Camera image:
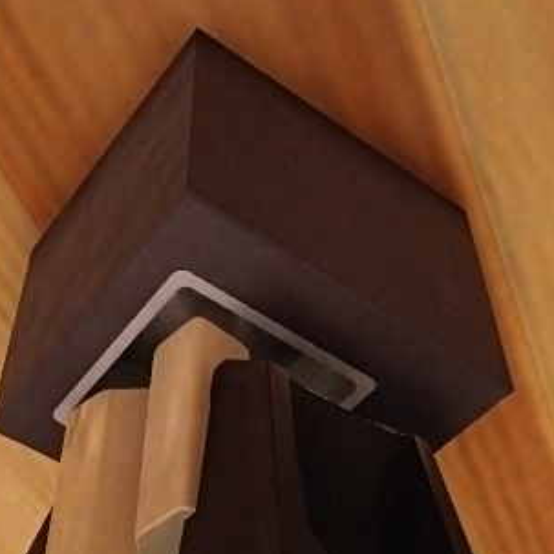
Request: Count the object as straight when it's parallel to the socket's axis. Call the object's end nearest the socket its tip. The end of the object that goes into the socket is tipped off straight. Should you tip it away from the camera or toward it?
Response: away

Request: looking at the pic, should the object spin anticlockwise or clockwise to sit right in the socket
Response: anticlockwise
